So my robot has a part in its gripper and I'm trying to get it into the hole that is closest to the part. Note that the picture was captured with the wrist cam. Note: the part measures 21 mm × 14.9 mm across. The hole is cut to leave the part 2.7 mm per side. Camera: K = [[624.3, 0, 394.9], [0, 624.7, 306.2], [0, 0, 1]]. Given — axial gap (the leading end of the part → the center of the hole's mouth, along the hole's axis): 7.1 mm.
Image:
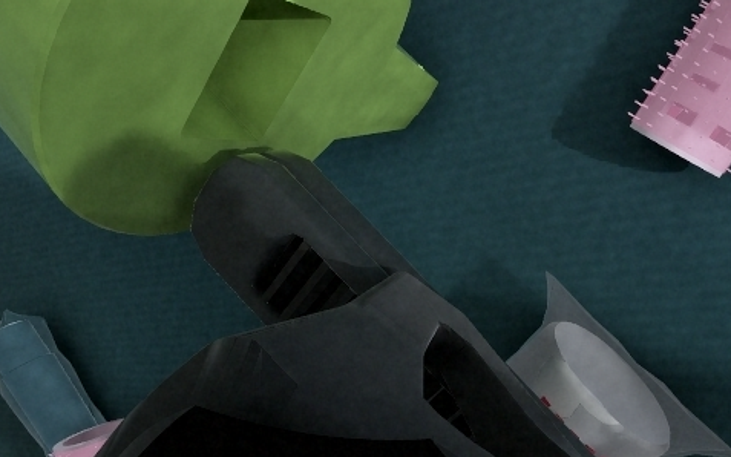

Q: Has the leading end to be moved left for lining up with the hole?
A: no
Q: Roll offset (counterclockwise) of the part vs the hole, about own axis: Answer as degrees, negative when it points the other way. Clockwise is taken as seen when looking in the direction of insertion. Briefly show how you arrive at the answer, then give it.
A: Across its leading end, its midline runs from (212, 209) to (249, 149)
Matched to the hole, that would run from (211, 209) to (251, 149)
So it's rolled about 3° counterclockwise
=> 3
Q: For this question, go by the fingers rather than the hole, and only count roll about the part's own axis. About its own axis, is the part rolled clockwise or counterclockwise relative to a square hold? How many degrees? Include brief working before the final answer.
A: Across its leading end, its midline runs from (212, 209) to (249, 149)
Square in the fingers, that would run from (209, 210) to (253, 149)
So it's rolled about 8° counterclockwise
=> 8° counterclockwise
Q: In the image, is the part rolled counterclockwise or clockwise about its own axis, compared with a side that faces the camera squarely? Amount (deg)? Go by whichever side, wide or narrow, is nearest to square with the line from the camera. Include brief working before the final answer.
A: Across its leading end, its midline runs from (212, 209) to (249, 149)
Square to the camera, that would run from (200, 208) to (261, 152)
So it's rolled about 34° counterclockwise
=> 34° counterclockwise
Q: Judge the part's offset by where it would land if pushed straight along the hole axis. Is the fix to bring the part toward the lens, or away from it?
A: Toward the lens, 5.7 mm.
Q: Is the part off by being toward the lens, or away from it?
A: Away from the lens, 5.7 mm.
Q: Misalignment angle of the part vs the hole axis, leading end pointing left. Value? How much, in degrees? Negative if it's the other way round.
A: 0
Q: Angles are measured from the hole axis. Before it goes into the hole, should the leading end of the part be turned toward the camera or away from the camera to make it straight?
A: away
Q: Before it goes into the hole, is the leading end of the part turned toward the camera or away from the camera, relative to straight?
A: toward
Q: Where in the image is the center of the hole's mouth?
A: (257, 76)
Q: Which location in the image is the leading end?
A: (230, 180)
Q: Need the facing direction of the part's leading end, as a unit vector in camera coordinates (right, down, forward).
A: [-0.69, -0.72, 0.10]
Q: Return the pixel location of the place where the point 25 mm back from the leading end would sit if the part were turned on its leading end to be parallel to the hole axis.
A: (323, 282)
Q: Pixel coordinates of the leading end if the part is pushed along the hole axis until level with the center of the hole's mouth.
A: (205, 153)
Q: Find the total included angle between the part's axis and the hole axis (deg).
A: 6
